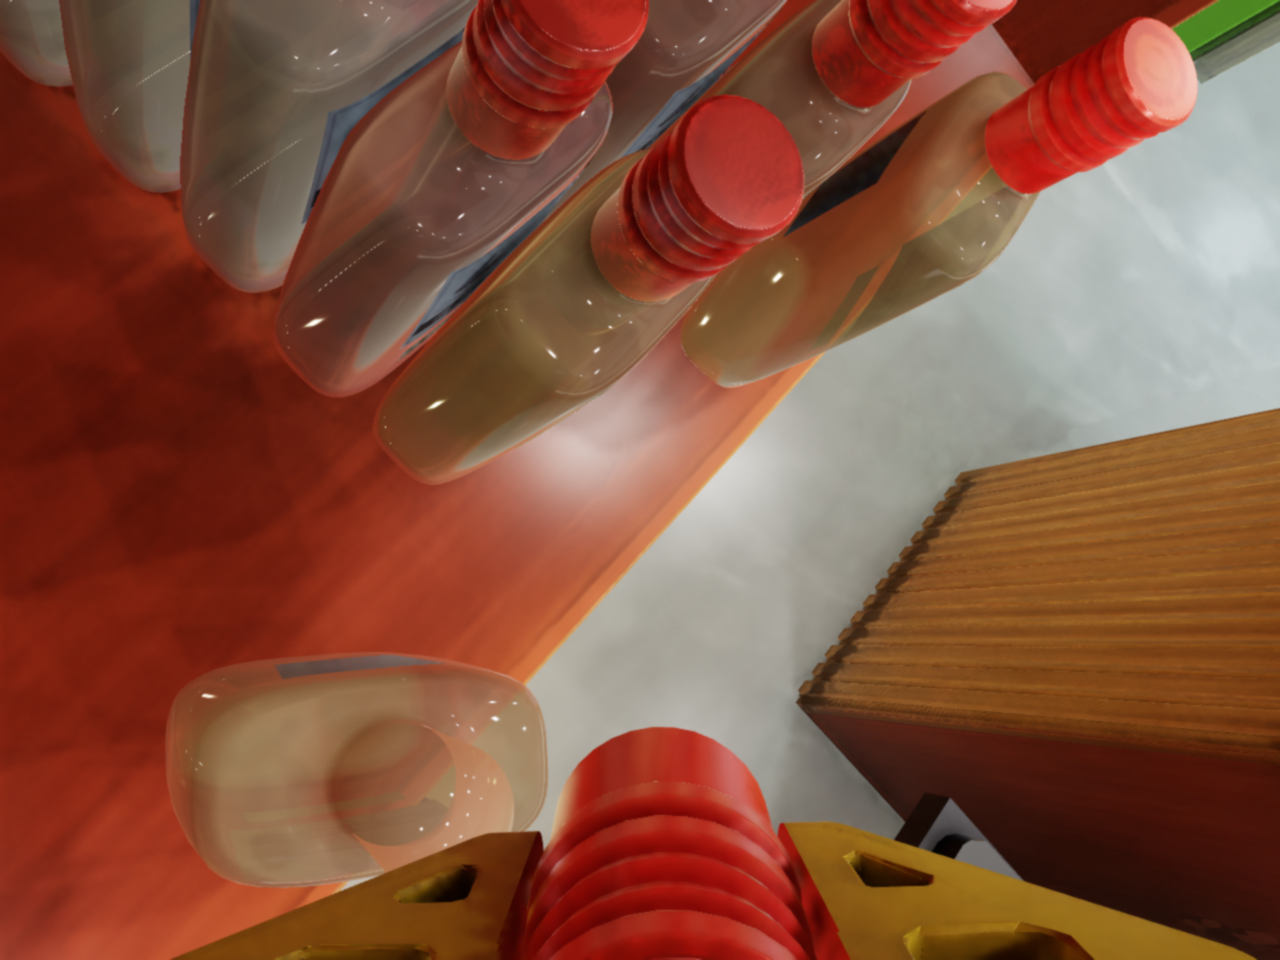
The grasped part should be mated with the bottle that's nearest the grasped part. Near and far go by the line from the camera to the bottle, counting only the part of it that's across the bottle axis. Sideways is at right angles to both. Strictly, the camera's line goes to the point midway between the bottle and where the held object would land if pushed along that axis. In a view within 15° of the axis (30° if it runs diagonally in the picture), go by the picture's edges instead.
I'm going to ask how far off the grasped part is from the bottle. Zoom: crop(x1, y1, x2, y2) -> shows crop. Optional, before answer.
crop(100, 240, 820, 960)
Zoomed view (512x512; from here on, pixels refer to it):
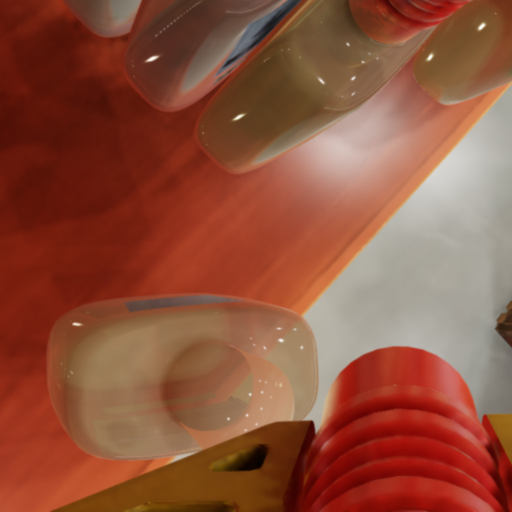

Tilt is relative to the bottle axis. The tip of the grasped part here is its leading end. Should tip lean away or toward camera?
toward

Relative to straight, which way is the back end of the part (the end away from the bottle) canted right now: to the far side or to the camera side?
Camera side

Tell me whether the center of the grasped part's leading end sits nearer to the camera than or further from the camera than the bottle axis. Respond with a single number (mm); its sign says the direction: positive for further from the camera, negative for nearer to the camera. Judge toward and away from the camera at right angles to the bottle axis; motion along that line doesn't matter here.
8.6

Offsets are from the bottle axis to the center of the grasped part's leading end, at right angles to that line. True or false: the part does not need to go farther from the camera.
True

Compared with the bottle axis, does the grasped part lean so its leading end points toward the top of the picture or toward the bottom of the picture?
Up

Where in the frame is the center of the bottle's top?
(244, 409)

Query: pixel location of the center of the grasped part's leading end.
(399, 416)

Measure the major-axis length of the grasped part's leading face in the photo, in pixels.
152

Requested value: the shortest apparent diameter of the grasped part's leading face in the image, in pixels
142

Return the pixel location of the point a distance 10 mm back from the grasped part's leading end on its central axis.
(400, 456)

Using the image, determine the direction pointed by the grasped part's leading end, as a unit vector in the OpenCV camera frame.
[0.00, -0.14, 0.99]

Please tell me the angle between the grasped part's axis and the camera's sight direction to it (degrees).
27

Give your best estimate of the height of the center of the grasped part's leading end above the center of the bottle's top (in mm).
37.7

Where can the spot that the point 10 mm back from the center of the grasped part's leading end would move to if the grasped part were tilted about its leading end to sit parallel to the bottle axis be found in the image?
(434, 431)

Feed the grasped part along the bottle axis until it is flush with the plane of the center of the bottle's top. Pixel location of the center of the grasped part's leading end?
(310, 381)
